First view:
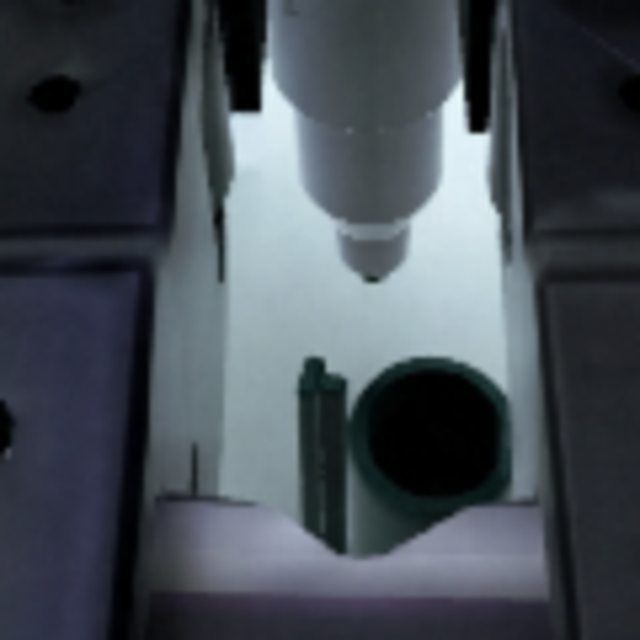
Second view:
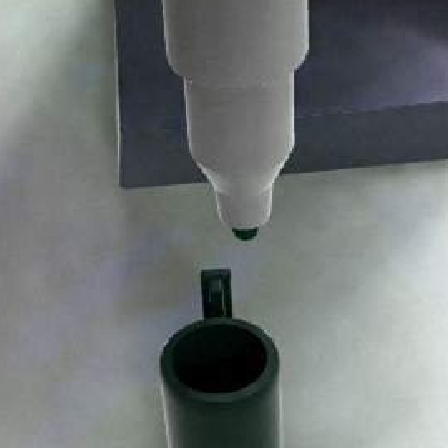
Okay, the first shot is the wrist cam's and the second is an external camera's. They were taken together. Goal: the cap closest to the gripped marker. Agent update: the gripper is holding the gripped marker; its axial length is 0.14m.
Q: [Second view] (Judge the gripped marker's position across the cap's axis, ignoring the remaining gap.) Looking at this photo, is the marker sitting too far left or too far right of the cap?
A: It's sitting too far right.
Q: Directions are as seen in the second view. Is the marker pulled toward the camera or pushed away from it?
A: pushed
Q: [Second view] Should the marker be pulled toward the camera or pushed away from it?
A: pulled
